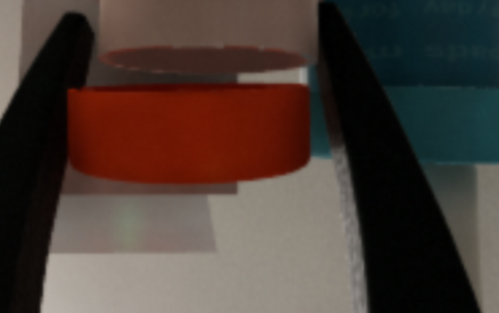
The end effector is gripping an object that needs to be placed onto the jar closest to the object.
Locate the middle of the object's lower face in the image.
(187, 86)
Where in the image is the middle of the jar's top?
(206, 62)
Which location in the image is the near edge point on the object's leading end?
(185, 91)
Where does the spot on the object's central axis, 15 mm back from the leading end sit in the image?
(188, 151)
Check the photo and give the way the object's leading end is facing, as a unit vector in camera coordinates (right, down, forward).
[-0.02, -1.00, 0.00]
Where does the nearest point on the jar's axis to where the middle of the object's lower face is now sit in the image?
(206, 86)
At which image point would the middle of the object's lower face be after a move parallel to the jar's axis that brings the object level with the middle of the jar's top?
(187, 61)
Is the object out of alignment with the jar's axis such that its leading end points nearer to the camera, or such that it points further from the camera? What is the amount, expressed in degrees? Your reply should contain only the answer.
nearer, 7°
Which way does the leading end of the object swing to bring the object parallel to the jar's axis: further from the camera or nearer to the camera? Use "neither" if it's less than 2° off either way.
further
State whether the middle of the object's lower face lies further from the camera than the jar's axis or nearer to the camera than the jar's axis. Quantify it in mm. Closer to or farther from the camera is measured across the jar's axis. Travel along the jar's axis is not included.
Hard to tell from this view: probably between 6.0 mm nearer and 14.0 mm further. A closer look or another angle would help.
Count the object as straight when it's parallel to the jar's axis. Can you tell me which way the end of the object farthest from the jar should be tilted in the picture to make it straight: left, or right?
Left
